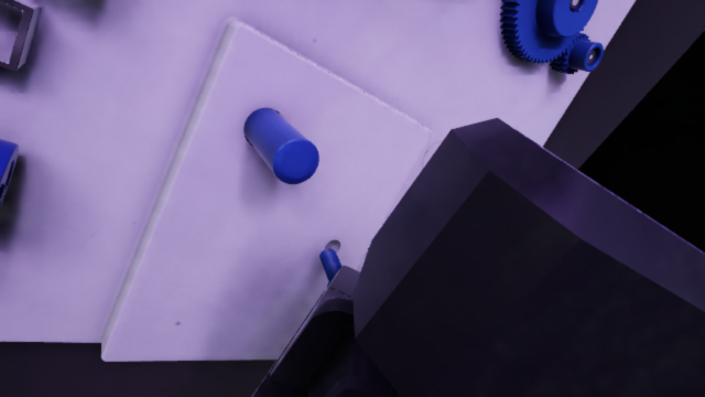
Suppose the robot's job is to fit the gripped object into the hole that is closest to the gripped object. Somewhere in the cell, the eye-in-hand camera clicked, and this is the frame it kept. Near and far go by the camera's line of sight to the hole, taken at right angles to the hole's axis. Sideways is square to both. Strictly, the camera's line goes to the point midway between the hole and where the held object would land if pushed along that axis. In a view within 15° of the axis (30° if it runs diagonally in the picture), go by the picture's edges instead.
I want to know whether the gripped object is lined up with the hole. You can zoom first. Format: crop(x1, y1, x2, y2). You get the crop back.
crop(260, 180, 380, 300)
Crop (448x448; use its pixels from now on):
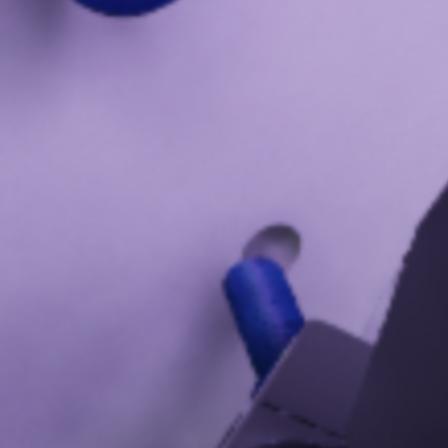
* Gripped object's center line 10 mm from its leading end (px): [275, 331]
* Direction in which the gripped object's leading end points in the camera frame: [-0.34, -0.54, 0.77]
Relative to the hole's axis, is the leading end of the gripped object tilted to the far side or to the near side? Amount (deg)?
1 deg to the near side
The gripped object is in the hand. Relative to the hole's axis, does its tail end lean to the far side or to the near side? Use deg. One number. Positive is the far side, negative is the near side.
1
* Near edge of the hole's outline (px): [257, 234]
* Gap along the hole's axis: 7.0 mm
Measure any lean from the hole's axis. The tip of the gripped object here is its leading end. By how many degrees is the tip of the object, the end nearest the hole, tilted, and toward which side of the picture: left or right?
9° to the right
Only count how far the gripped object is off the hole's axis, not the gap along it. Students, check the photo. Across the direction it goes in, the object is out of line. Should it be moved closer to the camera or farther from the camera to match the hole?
Farther
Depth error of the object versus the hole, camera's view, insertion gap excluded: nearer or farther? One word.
nearer
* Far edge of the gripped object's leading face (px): [266, 296]
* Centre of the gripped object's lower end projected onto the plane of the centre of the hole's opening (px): [230, 250]
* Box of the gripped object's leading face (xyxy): [222, 255, 282, 302]
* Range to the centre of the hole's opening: 19.6 cm
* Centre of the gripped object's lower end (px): [252, 279]
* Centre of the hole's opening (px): [271, 253]
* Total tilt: 9 deg
